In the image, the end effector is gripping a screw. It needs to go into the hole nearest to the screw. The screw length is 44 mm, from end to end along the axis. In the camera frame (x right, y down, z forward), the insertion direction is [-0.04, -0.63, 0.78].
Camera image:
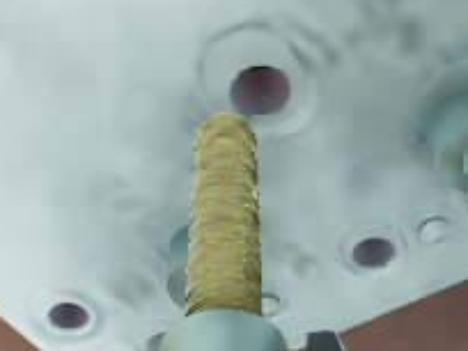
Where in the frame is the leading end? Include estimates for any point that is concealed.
(226, 130)
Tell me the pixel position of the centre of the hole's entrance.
(261, 92)
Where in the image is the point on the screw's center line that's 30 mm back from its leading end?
(225, 306)
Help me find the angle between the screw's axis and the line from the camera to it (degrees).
36°
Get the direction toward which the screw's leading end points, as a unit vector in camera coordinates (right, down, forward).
[-0.03, -0.63, 0.78]
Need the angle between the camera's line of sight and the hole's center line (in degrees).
34°
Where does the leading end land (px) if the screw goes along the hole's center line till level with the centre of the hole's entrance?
(225, 89)
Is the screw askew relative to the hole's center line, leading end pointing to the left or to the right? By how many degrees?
right, 1°
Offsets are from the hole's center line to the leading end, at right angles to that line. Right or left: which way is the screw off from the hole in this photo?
It's off to the left.
